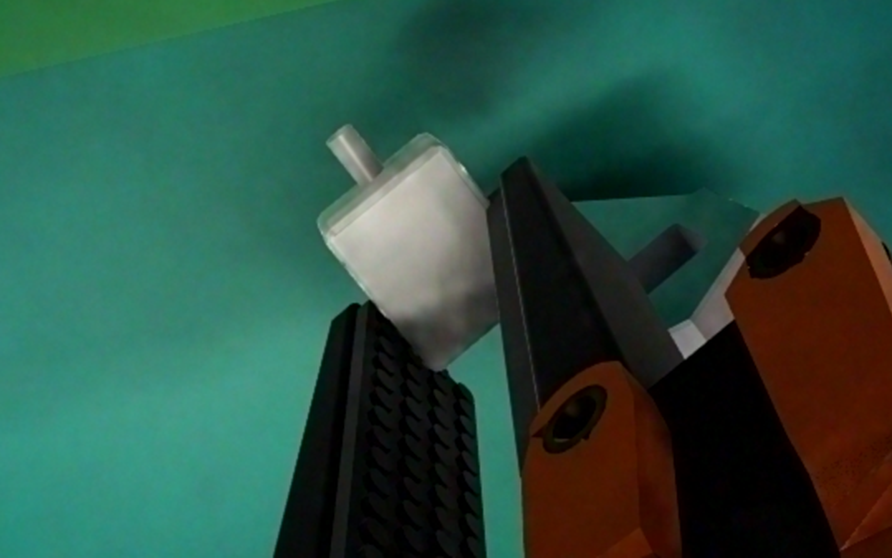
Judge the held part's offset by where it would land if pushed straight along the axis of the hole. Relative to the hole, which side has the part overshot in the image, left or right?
Left

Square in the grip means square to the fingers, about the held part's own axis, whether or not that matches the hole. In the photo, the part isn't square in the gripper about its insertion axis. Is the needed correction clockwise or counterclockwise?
Clockwise

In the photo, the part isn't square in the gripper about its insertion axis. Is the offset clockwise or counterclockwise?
Counterclockwise

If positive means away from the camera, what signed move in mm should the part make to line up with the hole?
+16 mm
